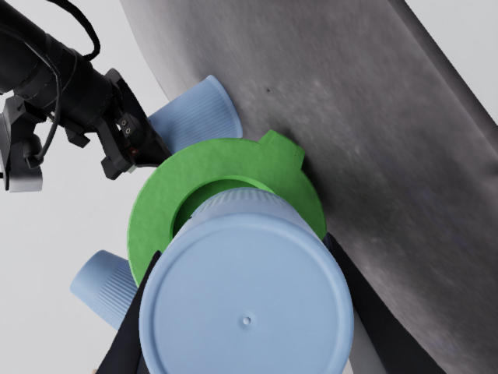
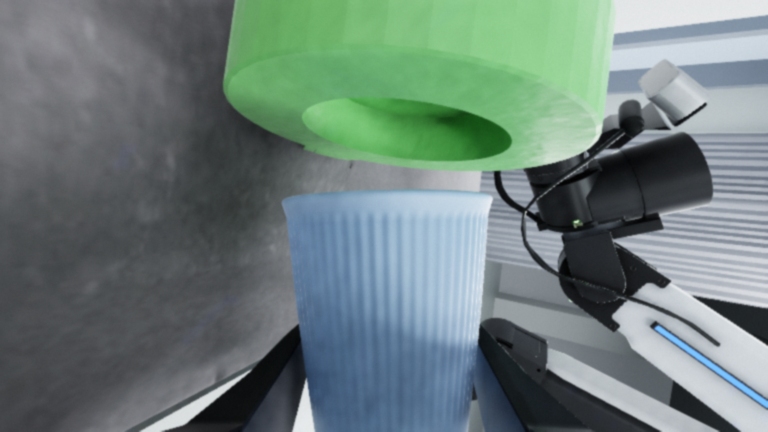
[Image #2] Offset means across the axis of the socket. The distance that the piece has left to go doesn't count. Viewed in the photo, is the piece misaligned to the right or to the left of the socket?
Left
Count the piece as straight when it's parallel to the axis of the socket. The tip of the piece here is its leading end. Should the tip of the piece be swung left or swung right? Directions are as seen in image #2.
It should be swung right.
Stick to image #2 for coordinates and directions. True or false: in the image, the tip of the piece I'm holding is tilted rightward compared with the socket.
False
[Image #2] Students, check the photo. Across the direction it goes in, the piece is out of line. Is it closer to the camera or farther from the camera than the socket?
Closer
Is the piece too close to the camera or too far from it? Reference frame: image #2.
Too close
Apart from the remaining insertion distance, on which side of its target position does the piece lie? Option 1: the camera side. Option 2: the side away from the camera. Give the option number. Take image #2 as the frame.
1
